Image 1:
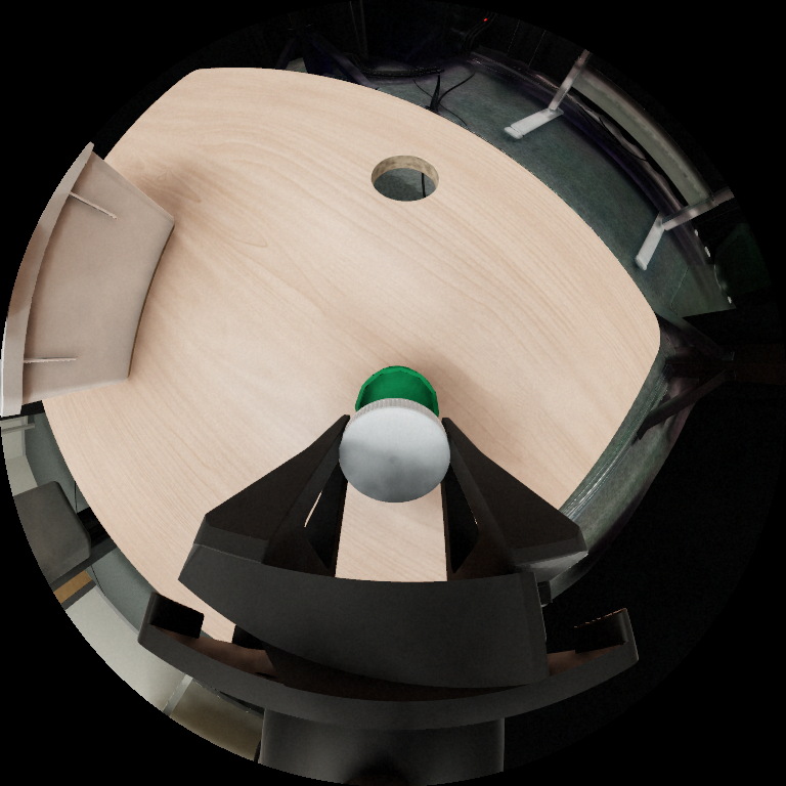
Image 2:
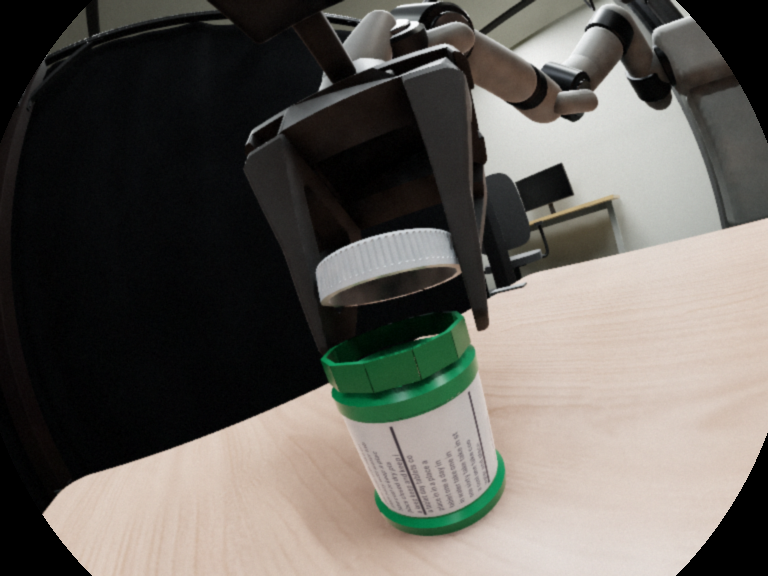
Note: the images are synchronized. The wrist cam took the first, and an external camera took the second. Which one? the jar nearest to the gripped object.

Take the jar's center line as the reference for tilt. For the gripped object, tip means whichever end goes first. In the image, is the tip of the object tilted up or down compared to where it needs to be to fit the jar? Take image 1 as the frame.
up

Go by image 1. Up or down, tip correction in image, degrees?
Down 13°

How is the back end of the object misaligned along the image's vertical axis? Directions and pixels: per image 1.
Tilted down

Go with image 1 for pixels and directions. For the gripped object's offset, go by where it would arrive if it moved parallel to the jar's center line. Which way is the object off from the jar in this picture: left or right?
left

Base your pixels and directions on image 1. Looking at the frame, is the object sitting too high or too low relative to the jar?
Too low
